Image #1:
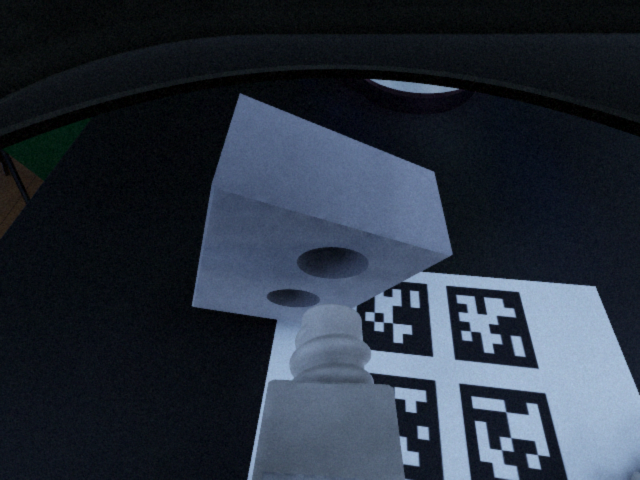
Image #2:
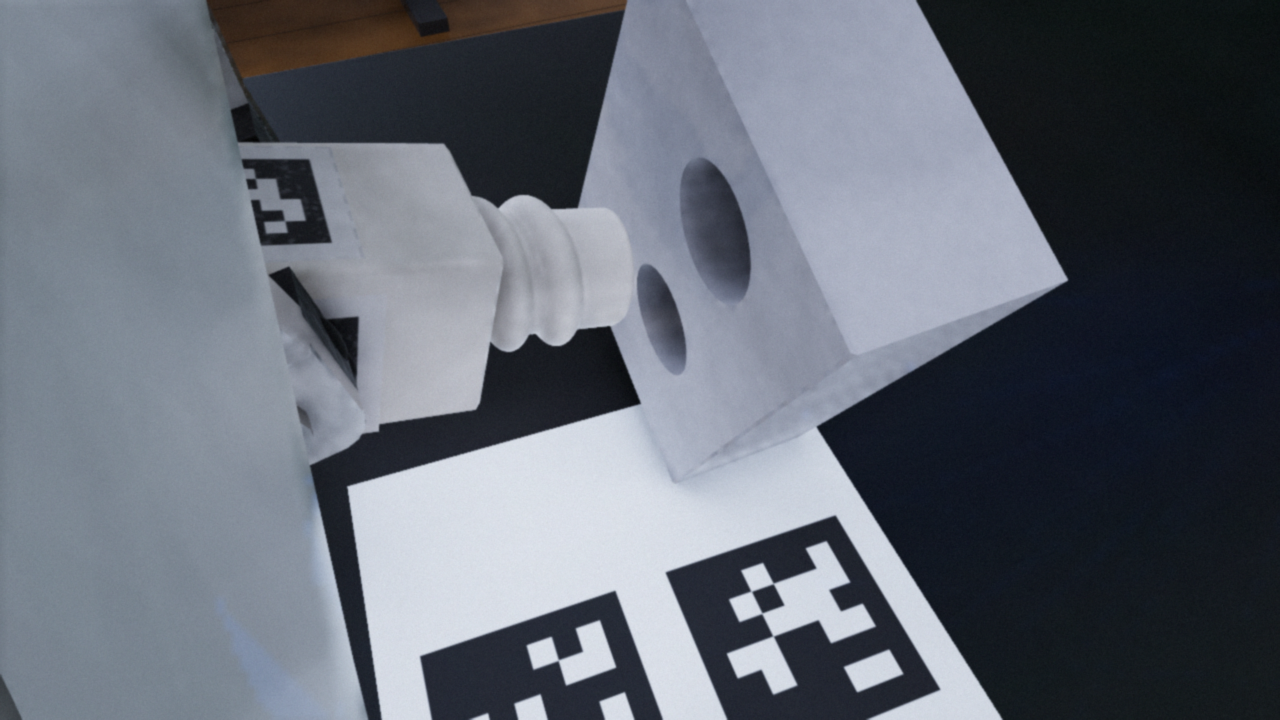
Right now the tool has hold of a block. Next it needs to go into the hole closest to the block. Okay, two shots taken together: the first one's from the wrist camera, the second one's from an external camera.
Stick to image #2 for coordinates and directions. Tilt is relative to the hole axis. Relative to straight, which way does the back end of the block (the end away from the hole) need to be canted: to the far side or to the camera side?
Far side
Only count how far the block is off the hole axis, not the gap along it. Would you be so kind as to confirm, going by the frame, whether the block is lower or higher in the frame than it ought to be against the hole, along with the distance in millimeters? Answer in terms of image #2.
Lower, 1 mm
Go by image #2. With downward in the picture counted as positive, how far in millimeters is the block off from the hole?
+1 mm
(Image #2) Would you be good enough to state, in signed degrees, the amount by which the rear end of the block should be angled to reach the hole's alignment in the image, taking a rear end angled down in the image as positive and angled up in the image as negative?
+11°
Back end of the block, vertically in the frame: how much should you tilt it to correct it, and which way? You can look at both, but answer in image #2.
11°, down
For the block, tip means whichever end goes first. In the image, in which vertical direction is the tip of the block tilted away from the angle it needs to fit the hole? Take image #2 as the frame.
Down
